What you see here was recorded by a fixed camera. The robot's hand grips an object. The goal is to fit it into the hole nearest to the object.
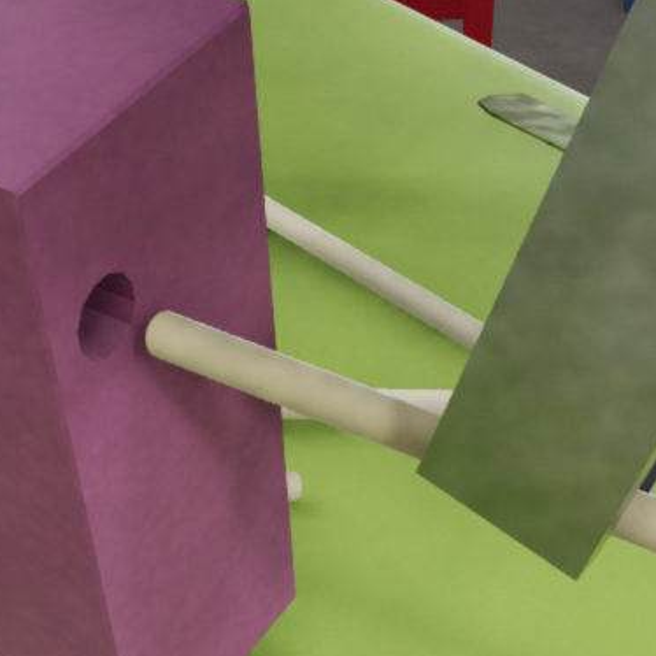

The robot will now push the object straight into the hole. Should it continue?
No. Shift the object 3.6 mm toward the viewer. Then guide it straight in.
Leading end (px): (156, 331)
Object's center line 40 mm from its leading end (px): (567, 490)
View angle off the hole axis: 58°
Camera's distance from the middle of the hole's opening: 14.7 cm
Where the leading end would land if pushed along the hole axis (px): (129, 321)
